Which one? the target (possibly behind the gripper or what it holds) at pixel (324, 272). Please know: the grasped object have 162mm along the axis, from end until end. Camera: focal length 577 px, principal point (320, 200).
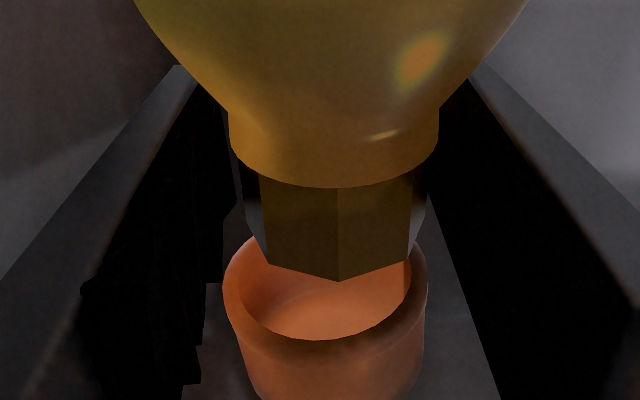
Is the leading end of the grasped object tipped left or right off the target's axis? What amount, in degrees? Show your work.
Leading end at (335, 219)
20 mm back along its center line: (333, 94)
If it were straight, that would be at (321, 93)
The difference has a component of 11.7 px right
At about 8.07 px/mm, that's 11.7 / 8.07 = 1.4 mm
Its tail end leans asin(1.4 / 20) = 4° that way, so its leading end points left
=> 4 degrees left
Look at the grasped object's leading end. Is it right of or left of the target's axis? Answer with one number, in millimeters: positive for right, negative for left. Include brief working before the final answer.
Leading end at (335, 219), target at (324, 272)
Gap along the axis ≈ 8.7 mm
Pushed straight in, it lands at (340, 263)
Its miss has a component of 17.0 px right
Scale that way ≈ 6.56 px/mm
Offset = 17.0 / 6.56 = 2.6 mm
=> 2.6
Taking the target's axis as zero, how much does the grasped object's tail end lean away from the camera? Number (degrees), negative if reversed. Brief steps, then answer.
If it were straight, the grasped object would be seen about 52° from end-on
It's seen about 51° from end-on
Its tail end leans 52 - 51 = 1° closer to the camera, so its leading end points farther from the camera
=> -1
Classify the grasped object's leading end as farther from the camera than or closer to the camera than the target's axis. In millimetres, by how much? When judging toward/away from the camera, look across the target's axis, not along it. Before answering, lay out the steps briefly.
Leading end at (335, 219), target at (324, 272)
Gap along the axis ≈ 8.7 mm
Pushed straight in, it lands at (340, 263)
Its miss has a component of 6.3 px farther from the camera
Scale that way ≈ 4.5 px/mm
Offset = 6.3 / 4.5 = 1.4 mm
=> 1.4 mm farther
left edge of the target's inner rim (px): (237, 282)
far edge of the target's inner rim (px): (318, 218)
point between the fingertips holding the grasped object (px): (329, 131)
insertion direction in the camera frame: [0.10, 0.80, 0.59]
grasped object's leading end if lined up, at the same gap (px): (318, 227)
